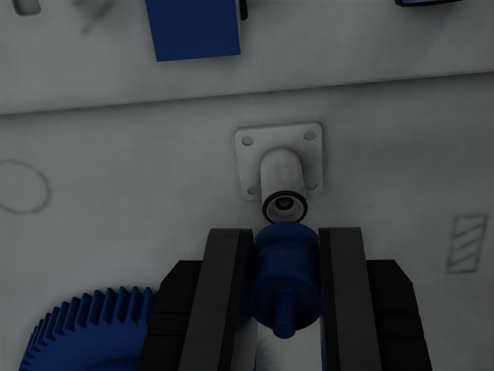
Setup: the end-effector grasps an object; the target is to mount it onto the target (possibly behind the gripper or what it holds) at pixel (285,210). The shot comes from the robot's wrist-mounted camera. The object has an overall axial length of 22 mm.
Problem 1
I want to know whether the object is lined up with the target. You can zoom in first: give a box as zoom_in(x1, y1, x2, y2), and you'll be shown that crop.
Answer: zoom_in(160, 101, 430, 371)
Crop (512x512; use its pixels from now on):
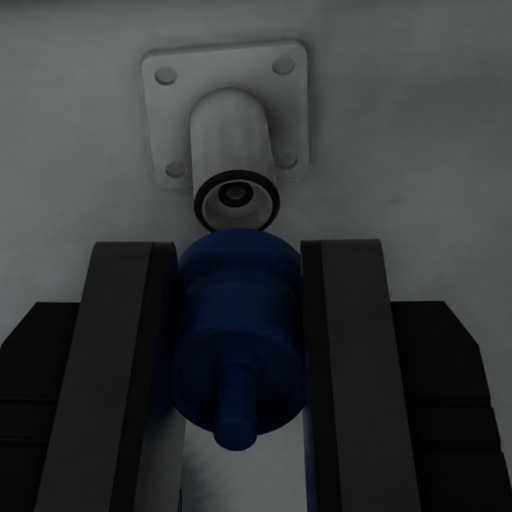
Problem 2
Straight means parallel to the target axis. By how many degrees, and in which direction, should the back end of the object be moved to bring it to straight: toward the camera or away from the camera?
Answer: 10°, away from the camera
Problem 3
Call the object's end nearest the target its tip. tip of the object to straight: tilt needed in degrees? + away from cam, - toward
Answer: -10°
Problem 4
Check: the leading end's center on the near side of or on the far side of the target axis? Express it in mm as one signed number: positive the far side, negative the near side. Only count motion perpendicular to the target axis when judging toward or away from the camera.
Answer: 6
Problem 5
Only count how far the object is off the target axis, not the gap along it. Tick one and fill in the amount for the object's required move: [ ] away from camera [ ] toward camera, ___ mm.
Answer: Toward camera, 6 mm
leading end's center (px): (241, 287)
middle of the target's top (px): (237, 207)
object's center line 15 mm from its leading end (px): (237, 384)
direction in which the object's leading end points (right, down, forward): [0.09, -0.44, 0.89]
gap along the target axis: 5 mm
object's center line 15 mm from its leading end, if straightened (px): (253, 406)
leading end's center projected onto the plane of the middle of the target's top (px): (237, 252)
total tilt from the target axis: 11 deg
